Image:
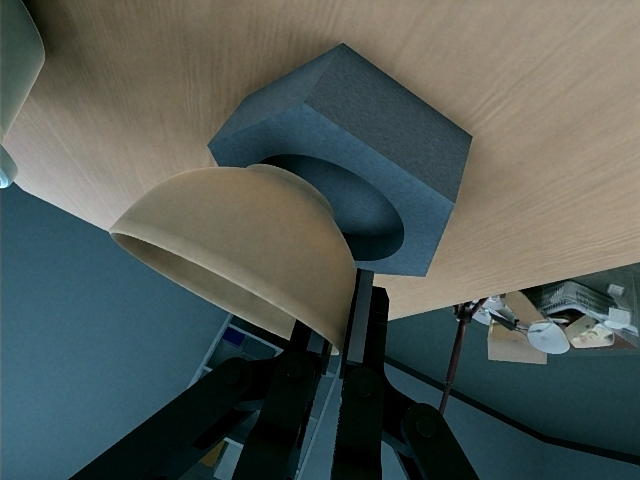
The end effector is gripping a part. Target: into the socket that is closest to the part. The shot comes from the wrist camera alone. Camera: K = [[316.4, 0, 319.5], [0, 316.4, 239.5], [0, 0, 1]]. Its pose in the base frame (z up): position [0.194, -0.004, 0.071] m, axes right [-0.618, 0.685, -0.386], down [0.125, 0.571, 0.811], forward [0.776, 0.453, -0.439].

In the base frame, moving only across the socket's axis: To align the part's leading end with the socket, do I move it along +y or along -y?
+y

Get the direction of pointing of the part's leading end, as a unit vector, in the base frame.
[-0.06, -0.01, -1.00]

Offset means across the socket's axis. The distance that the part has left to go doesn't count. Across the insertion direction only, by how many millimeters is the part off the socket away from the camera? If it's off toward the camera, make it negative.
-6.8 mm

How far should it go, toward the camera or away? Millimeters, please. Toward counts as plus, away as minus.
-6.8 mm

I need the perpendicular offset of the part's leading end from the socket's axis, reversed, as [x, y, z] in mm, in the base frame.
[-1.8, 20.0, 0.0]

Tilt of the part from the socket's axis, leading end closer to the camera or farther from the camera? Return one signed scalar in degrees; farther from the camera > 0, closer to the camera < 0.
-3

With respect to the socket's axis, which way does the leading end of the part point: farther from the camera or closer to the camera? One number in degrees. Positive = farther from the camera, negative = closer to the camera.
-3

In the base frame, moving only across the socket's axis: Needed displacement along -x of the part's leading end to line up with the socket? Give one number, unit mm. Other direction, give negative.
1.8
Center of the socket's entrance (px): [323, 216]
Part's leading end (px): [288, 200]
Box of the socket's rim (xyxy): [250, 154, 404, 261]
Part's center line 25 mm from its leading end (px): [262, 244]
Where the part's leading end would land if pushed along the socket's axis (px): [292, 192]
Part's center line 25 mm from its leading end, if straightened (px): [263, 243]
